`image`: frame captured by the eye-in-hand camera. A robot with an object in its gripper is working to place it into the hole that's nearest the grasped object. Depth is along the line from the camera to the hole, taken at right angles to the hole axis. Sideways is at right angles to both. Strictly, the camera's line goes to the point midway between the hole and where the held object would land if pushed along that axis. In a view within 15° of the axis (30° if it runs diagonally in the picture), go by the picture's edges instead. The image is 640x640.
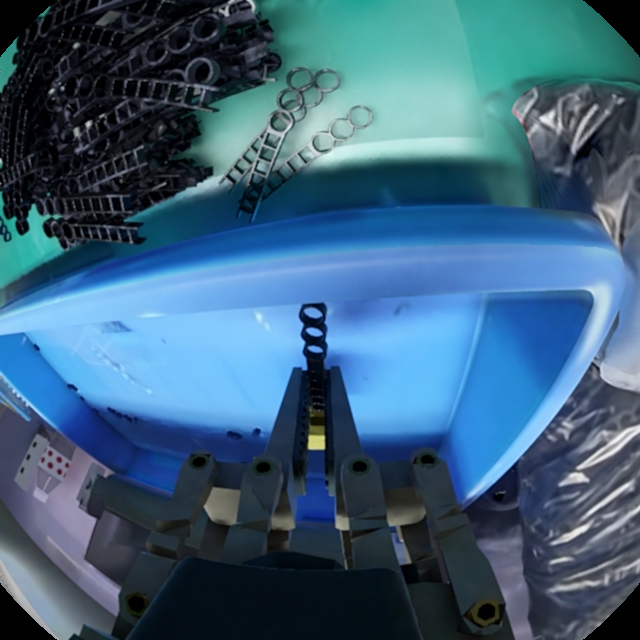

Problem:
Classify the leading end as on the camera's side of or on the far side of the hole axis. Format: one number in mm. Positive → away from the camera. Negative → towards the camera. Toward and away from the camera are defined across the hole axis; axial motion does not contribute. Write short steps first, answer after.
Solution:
Leading end at (319, 411), hole at (322, 416)
Gap along the axis ≈ 2.6 mm
Pushed straight in, it lands at (318, 413)
Its miss has a component of 1.4 px away from the camera
Scale that way ≈ 1.8 px/mm
Offset = 1.4 / 1.8 = 0.8 mm
Final answer: 0.8
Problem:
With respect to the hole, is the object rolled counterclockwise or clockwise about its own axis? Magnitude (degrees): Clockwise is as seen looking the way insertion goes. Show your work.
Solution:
Across its leading end, its midline runs from (312, 410) to (326, 412)
Matched to the hole, that would run from (312, 412) to (326, 411)
So it's rolled about 11° clockwise
Final answer: clockwise, 11 deg
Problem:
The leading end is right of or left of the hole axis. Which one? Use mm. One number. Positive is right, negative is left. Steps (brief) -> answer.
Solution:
Leading end at (319, 411), hole at (322, 416)
Gap along the axis ≈ 2.6 mm
Pushed straight in, it lands at (318, 413)
Its miss has a component of 5.3 px left
Scale that way ≈ 1.91 px/mm
Offset = 5.3 / 1.91 = 2.8 mm
Final answer: -2.8
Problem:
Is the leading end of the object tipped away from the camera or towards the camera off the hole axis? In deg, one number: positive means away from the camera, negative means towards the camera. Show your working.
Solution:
Leading end at (319, 411)
50 mm back along its center line: (314, 341)
If it were straight, that would be at (339, 371)
The difference has a component of 18.6 px away from the camera
At about 2.35 px/mm, that's 18.6 / 2.35 = 7.9 mm
Its tail end leans asin(7.9 / 50) = 9° that way, so its leading end points towards the camera
Final answer: -9
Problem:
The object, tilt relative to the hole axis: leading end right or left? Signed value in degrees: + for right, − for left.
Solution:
16
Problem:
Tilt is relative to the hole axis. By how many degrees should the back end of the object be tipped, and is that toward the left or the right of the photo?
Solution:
16°, toward the right.
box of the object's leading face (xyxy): [311, 407, 327, 416]
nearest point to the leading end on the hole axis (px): (323, 415)
